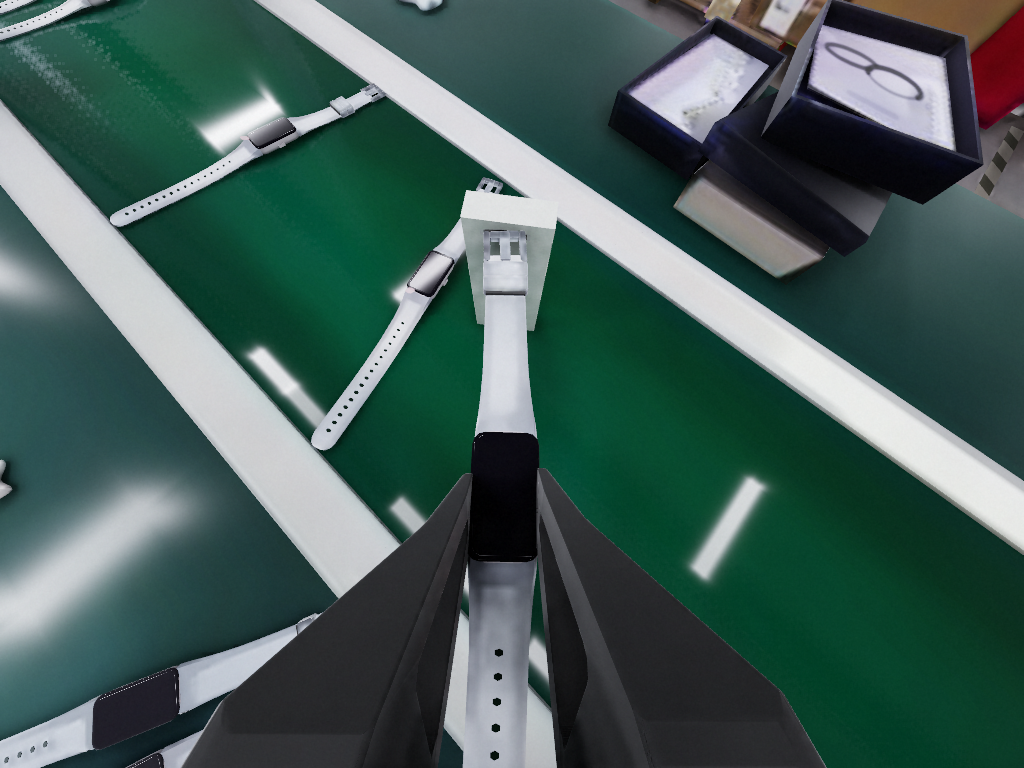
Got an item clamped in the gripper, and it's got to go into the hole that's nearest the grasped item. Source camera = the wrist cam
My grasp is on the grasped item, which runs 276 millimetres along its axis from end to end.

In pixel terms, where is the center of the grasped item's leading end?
(504, 231)
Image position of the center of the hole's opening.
(505, 233)
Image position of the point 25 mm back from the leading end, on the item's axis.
(504, 274)
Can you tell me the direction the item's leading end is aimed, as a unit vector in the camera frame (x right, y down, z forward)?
[0.00, -0.95, 0.32]
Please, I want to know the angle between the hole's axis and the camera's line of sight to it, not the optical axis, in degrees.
47
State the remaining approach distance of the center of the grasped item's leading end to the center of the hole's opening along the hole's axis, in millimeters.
2 mm
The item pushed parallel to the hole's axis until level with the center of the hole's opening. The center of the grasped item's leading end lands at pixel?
(505, 228)
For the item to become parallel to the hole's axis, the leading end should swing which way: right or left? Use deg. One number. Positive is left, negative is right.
-7
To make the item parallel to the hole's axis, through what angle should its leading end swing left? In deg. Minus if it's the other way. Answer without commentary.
-7
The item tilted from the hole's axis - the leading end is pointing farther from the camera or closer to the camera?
farther
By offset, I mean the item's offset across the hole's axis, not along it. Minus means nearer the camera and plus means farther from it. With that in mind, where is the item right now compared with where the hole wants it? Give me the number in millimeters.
-4 mm
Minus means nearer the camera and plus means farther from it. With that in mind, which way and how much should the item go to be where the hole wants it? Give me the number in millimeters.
+4 mm
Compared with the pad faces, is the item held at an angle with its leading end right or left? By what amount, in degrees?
1° left
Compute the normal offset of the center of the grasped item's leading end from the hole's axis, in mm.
4
